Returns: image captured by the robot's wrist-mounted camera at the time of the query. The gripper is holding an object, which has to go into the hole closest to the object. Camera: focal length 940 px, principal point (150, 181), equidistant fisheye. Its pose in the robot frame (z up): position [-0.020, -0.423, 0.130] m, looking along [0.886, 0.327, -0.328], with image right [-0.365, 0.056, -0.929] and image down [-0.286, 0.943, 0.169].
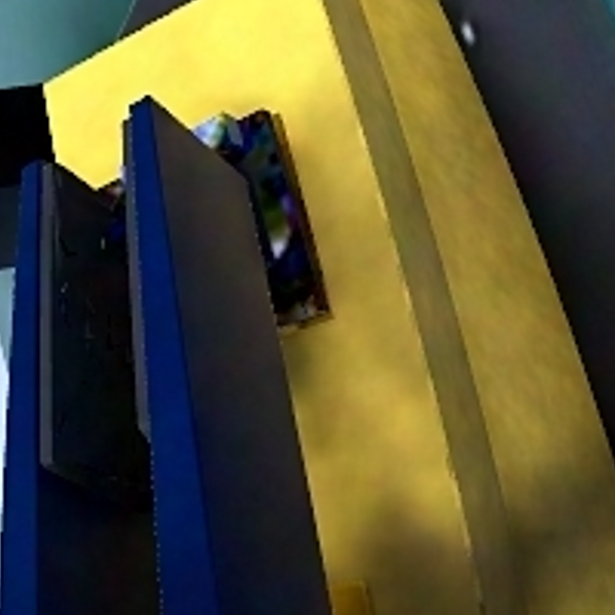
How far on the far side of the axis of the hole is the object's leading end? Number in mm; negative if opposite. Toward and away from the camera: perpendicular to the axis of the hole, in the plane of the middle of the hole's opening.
0.4

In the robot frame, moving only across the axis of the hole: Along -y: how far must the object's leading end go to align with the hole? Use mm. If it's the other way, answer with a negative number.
0.4

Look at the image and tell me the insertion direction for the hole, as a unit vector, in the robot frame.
[0.43, 0.44, -0.79]

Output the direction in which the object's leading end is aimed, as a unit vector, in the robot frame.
[0.47, 0.46, -0.75]

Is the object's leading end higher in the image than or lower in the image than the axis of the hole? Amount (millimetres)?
Lower, 0.4 mm

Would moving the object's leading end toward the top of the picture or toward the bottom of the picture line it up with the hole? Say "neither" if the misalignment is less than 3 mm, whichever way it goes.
neither

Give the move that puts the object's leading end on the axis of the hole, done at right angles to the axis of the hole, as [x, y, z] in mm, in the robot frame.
[-0.2, -0.4, -0.3]

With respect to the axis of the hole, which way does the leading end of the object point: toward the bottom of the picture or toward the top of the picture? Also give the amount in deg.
Down, 1 degree

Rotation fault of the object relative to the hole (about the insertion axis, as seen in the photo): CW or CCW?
CCW

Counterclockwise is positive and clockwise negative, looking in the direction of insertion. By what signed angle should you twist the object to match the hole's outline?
-2°

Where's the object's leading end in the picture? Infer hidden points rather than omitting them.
(209, 247)

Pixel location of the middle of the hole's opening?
(216, 246)

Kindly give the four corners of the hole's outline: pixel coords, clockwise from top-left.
(117, 185), (279, 110), (334, 318), (155, 376)

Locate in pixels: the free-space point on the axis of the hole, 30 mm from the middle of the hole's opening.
(112, 227)

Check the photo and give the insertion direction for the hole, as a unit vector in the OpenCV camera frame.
[0.60, 0.16, 0.79]

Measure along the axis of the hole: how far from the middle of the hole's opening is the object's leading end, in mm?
1.7 mm

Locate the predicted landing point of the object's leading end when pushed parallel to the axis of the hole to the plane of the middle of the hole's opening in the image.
(214, 248)
